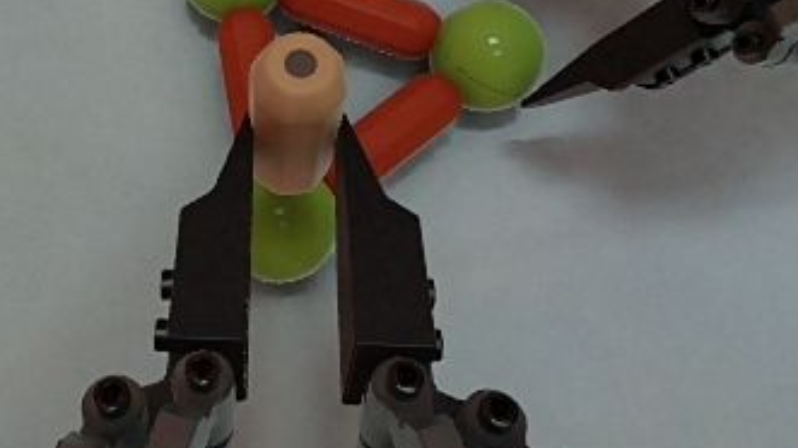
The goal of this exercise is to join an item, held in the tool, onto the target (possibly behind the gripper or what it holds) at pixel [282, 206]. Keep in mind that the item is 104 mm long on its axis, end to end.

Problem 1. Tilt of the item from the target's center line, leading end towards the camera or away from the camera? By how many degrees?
Towards, 4°
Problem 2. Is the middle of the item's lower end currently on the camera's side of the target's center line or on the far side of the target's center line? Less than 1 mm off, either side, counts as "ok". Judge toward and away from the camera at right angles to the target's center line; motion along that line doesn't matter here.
ok
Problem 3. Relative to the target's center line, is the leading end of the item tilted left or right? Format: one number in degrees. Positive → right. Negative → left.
2
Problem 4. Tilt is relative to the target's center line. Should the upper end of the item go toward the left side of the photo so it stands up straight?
No
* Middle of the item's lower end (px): (283, 204)
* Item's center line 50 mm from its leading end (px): (292, 126)
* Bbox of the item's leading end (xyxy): [228, 154, 338, 258]
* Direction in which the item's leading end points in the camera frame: [0.01, 0.40, 0.92]
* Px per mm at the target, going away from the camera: 3.6
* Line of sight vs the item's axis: 19°
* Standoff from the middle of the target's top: 0.21 cm
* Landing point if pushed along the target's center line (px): (283, 206)
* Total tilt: 4°
